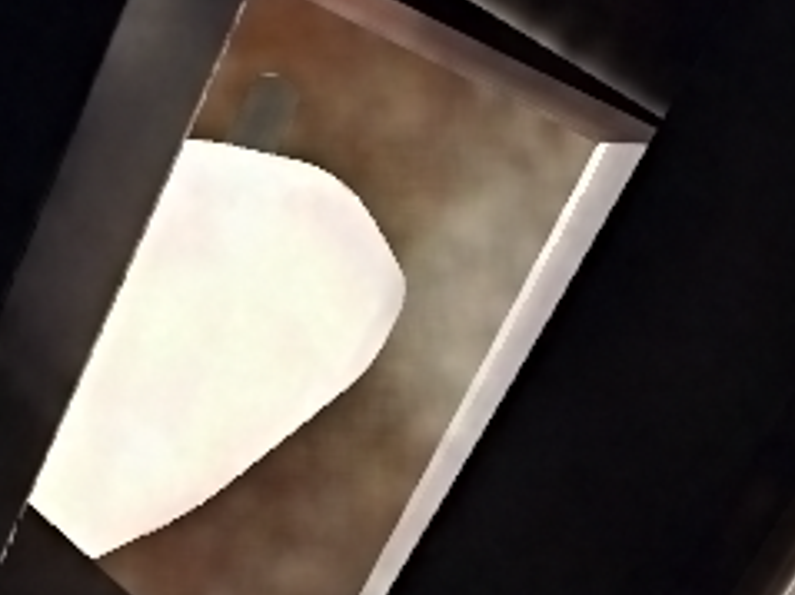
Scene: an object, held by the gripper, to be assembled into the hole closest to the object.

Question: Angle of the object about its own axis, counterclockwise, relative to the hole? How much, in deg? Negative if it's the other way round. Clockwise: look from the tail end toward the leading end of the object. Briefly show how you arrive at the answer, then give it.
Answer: Across its leading end, its midline runs from (391, 333) to (401, 256)
Matched to the hole, that would run from (381, 329) to (412, 260)
So it's rolled about 18° counterclockwise
So: 18
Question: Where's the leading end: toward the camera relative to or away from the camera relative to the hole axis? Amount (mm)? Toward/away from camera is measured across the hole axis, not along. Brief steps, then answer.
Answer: Leading end at (396, 295), hole at (217, 217)
Gap along the axis ≈ 1.1 mm
Pushed straight in, it lands at (401, 294)
Its miss has a component of 177.4 px toward the camera
Scale that way ≈ 14.02 px/mm
Offset = 177.4 / 14.02 = 12.7 mm
So: toward, 12.7 mm
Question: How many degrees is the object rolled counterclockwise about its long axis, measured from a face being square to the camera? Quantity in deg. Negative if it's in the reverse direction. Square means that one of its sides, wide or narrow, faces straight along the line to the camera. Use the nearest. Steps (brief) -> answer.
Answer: Across its leading end, its midline runs from (391, 333) to (401, 256)
Square to the camera, that would run from (403, 333) to (390, 256)
So it's rolled about 19° clockwise
So: -19
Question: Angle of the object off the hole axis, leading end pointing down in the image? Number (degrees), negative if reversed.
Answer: -1
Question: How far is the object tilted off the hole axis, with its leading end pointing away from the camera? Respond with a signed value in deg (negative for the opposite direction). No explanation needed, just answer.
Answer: -12
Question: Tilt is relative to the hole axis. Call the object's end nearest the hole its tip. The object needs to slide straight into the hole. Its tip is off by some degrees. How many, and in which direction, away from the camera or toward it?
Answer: 12 degrees, toward the camera.
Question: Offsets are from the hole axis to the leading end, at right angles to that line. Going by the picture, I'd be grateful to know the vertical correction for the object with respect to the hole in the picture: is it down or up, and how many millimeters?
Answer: Up, 6.3 mm
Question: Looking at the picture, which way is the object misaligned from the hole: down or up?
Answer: Down
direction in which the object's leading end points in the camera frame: [0.66, -0.11, 0.75]
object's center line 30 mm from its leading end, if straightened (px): (227, 319)
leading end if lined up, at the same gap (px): (211, 218)
